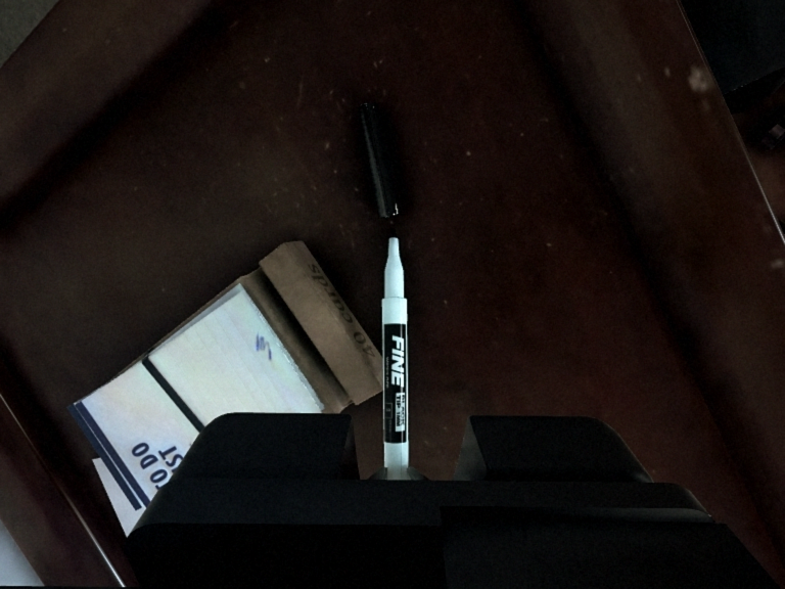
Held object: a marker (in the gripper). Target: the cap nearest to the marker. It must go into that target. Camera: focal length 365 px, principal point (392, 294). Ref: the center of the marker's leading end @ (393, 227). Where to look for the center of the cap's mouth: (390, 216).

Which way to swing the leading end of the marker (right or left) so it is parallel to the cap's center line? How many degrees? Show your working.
Leading end at (393, 227)
50 mm back along its center line: (395, 337)
If it were straight, that would be at (414, 330)
The difference has a component of 19.5 px left
At about 2.17 px/mm, that's 19.5 / 2.17 = 9.0 mm
Its tail end leans asin(9.0 / 50) = 10° that way, so its leading end points right
So: 10 deg left

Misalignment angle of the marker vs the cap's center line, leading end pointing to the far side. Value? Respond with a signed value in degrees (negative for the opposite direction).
20
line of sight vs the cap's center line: 88 deg
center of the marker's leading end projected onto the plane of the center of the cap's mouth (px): (391, 216)
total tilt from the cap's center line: 23 deg
